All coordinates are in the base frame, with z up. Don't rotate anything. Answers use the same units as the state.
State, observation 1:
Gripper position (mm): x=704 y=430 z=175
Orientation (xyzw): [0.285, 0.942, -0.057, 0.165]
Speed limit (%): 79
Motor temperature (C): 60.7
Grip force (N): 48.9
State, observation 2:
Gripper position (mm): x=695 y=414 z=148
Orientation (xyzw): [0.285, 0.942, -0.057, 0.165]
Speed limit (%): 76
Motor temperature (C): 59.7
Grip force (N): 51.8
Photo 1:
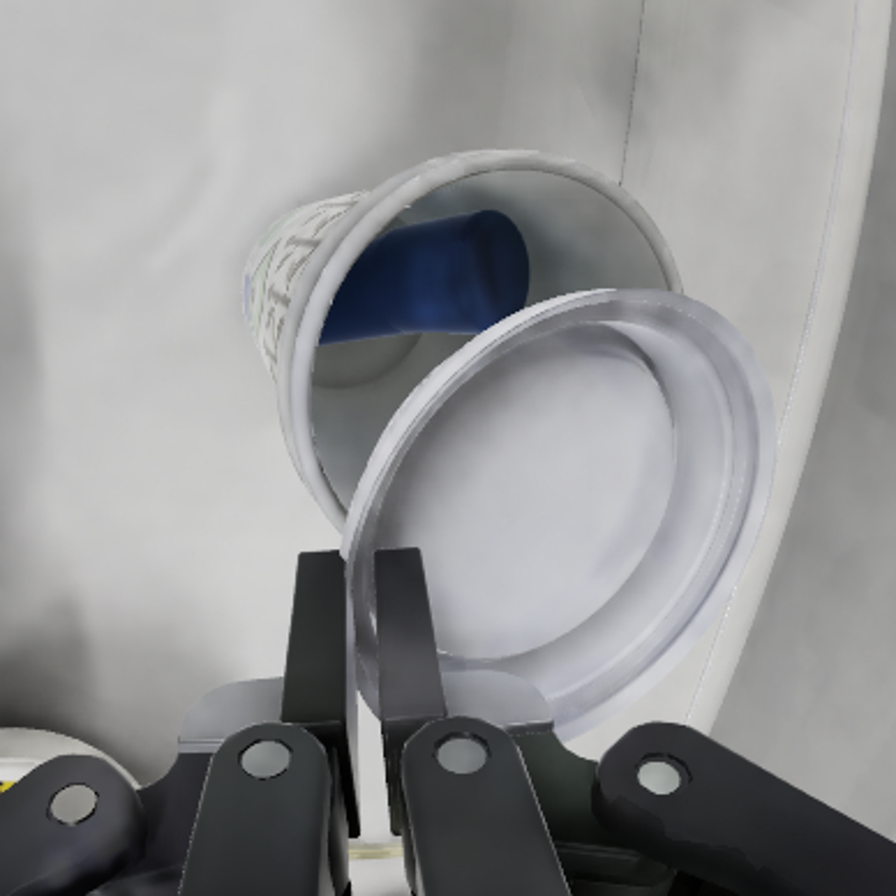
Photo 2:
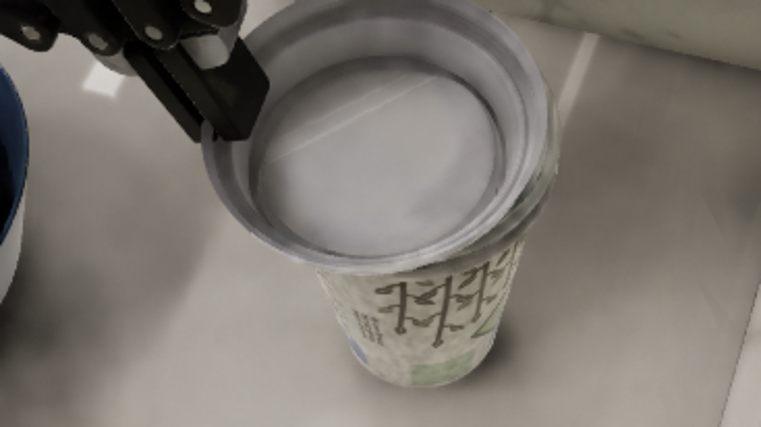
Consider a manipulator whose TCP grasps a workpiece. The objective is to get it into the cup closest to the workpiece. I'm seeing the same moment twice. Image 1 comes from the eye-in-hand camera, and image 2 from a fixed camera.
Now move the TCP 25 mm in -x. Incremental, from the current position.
x=-25 y=0 z=0
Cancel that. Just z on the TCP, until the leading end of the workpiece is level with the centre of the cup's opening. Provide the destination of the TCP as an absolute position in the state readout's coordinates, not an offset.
x=695 y=414 z=136
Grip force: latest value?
51.8 N
